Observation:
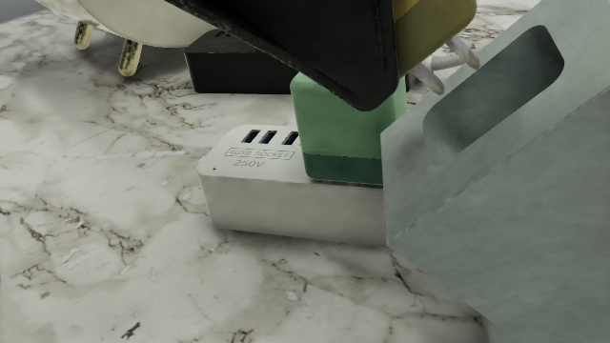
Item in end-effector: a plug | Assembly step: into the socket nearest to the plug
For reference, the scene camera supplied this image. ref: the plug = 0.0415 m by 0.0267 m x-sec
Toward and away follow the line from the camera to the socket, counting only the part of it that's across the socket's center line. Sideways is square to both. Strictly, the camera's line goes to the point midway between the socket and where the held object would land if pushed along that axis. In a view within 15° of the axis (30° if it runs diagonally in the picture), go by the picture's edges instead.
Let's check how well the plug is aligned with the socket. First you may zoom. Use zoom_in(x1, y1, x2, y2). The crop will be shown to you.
zoom_in(320, 0, 610, 290)
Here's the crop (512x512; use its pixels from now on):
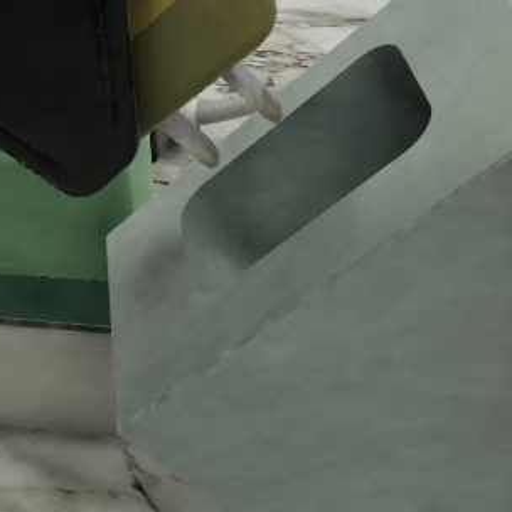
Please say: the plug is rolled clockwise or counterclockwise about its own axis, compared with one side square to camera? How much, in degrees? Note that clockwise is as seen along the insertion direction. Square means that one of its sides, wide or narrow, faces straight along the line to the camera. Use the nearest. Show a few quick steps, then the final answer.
Across its leading end, its midline runs from (213, 163) to (283, 112)
Square to the camera, that would run from (215, 171) to (279, 104)
So it's rolled about 24° clockwise
Final answer: Clockwise, 24 degrees
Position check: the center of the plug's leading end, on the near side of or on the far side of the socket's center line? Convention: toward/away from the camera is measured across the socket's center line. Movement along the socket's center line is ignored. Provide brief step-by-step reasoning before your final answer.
Leading end at (247, 138), socket at (292, 169)
Gap along the axis ≈ 8.3 mm
Pushed straight in, it lands at (280, 169)
Its miss has a component of 8.5 px to the far side
Scale that way ≈ 3.1 px/mm
Offset = 8.5 / 3.1 = 2.7 mm
Final answer: Far side
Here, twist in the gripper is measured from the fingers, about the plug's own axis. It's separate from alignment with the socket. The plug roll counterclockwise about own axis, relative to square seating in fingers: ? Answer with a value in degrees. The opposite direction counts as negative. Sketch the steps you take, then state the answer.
Across its leading end, its midline runs from (213, 163) to (283, 112)
Square in the fingers, that would run from (213, 166) to (282, 109)
So it's rolled about 8° clockwise
Final answer: -8
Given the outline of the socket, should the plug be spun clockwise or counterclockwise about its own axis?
Counterclockwise
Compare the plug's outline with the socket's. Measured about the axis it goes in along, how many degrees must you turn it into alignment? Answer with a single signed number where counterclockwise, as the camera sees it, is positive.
+8 degrees
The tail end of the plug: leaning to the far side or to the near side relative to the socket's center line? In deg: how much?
Far side, 2 degrees
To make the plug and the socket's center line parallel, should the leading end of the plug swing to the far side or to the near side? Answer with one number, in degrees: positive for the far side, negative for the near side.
2
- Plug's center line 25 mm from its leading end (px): (136, 37)
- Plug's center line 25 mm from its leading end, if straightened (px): (138, 37)
